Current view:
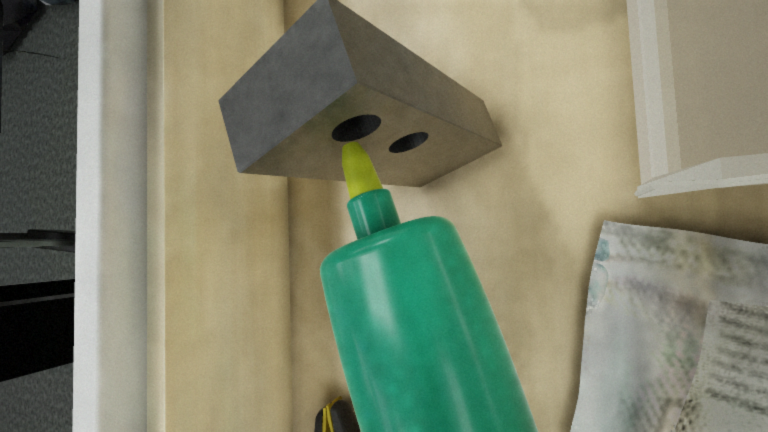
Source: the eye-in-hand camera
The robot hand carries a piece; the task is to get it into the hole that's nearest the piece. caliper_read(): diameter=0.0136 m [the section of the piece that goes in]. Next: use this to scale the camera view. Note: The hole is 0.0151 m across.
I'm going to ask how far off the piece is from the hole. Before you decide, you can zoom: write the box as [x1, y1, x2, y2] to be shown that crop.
[240, 60, 470, 290]
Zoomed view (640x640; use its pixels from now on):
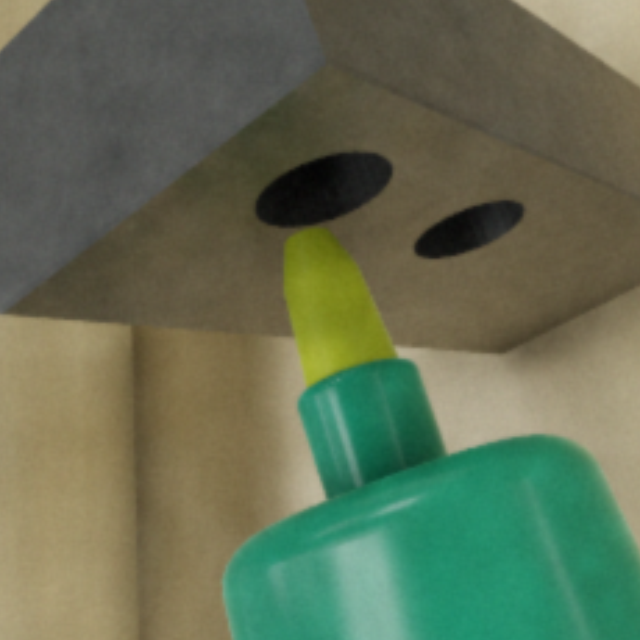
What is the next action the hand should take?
Swing the piece's back end 3.1° to the near side, pivoting on its leading end. Move the piece 3.3 mm right and 4.9 mm to the near side. Then push it straight in.
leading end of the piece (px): [306, 236]
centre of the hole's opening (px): [324, 191]
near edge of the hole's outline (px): [314, 159]
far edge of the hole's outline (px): [332, 219]
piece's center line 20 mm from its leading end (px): [364, 408]
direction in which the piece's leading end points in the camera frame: [-0.32, -0.94, 0.14]
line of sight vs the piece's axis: 70.3°
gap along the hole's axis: 2.0 mm
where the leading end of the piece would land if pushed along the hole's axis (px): [301, 219]
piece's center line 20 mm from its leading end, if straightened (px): [364, 406]
